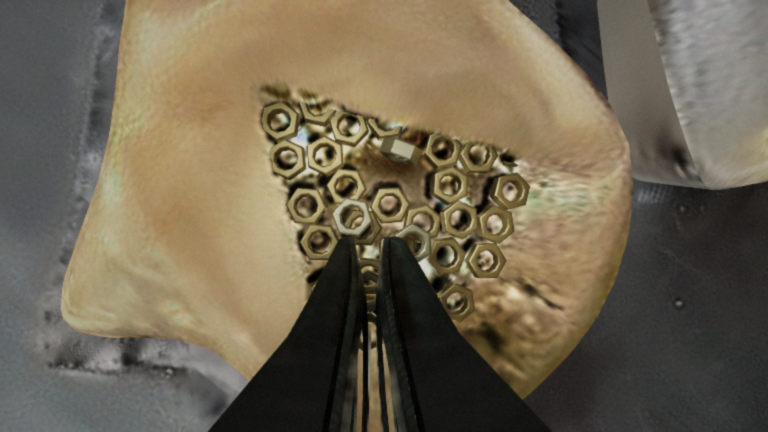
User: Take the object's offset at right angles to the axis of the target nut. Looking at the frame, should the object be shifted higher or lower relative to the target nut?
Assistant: Higher

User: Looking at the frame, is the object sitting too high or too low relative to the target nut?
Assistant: Too low
